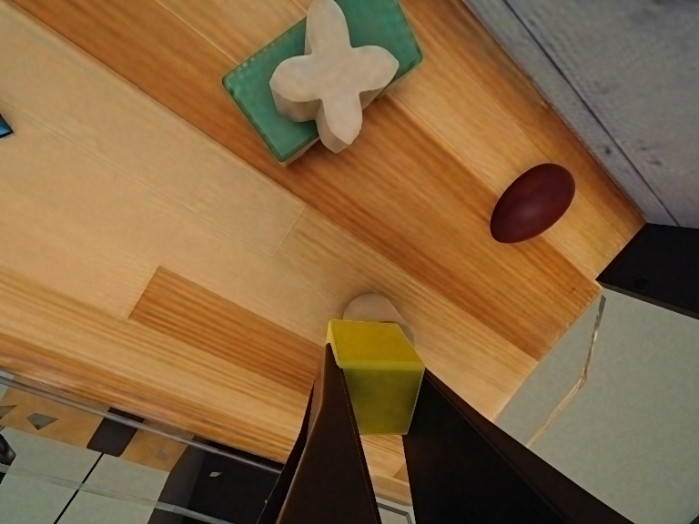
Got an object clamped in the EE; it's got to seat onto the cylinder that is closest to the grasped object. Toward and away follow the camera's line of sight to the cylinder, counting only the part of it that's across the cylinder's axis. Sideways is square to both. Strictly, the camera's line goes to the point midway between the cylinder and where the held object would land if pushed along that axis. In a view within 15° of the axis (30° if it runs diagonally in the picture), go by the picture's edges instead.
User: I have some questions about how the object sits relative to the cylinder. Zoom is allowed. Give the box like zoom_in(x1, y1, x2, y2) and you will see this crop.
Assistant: zoom_in(220, 210, 460, 450)
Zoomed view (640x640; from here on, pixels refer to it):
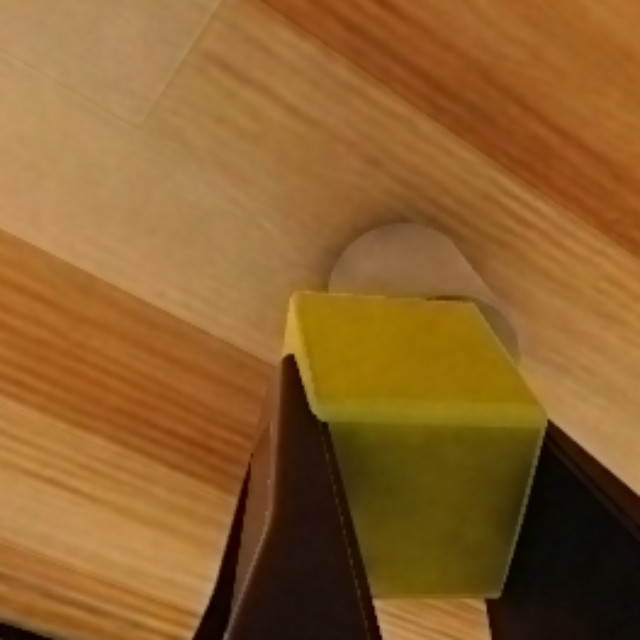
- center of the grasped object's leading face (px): [369, 376]
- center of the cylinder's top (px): [441, 370]
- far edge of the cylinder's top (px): [468, 435]
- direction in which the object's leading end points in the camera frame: [-0.16, -0.26, 0.95]
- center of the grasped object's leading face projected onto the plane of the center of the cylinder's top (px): [366, 368]
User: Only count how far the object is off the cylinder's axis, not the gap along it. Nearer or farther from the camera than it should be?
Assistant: nearer
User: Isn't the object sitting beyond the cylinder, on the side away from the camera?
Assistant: No
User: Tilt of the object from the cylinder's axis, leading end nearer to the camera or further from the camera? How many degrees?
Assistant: 1° further
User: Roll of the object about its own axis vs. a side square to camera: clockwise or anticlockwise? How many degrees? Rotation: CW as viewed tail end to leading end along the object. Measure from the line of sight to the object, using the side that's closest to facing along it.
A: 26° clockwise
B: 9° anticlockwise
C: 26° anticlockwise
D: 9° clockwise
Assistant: A
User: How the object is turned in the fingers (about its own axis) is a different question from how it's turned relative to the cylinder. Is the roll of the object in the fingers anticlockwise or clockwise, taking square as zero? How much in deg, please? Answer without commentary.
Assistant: 5° anticlockwise
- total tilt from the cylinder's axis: 1°
